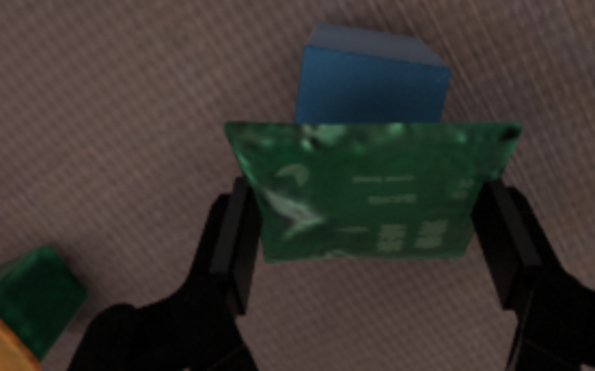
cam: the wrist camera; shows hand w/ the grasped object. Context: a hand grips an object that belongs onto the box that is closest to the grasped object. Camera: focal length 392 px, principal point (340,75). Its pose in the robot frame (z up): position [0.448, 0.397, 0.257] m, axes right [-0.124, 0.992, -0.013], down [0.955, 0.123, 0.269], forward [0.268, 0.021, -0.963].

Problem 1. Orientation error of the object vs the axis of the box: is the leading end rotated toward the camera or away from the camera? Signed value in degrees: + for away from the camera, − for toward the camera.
-28.2

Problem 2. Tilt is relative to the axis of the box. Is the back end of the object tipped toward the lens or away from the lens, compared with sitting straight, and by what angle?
Away from the lens, 28.2°

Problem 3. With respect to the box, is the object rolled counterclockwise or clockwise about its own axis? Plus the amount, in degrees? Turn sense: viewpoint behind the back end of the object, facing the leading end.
8.5 degrees counterclockwise

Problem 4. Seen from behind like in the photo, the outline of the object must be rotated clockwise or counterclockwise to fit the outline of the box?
clockwise

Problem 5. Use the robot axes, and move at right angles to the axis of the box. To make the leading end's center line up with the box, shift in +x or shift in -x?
-x

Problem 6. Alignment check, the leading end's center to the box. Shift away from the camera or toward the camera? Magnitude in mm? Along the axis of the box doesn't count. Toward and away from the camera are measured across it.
4.0 mm toward

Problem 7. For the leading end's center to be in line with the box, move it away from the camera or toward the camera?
Toward

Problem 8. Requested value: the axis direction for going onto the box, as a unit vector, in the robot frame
[0.00, 0.00, -1.00]

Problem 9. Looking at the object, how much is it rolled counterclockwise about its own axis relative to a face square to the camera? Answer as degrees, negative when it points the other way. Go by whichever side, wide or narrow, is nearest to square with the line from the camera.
-5.5

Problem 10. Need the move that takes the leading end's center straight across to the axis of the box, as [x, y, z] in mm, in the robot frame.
[-4.0, -0.6, 0.0]

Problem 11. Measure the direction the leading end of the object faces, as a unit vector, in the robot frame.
[-0.47, -0.09, -0.88]

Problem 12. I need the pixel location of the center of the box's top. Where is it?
(363,138)

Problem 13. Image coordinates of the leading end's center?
(369,199)

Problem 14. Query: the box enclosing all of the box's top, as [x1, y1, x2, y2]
[283, 45, 452, 219]

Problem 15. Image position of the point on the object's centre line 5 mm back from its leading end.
(370,212)

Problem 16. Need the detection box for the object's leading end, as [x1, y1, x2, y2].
[232, 116, 522, 253]

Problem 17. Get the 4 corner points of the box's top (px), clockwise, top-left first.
(303,45), (452,68), (416,219), (283,200)

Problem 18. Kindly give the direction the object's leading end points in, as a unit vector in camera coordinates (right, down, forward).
[-0.02, -0.69, 0.72]

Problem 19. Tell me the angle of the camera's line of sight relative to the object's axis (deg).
61.5

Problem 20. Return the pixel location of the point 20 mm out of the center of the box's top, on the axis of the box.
(365,157)

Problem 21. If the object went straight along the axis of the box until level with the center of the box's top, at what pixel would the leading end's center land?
(363,145)
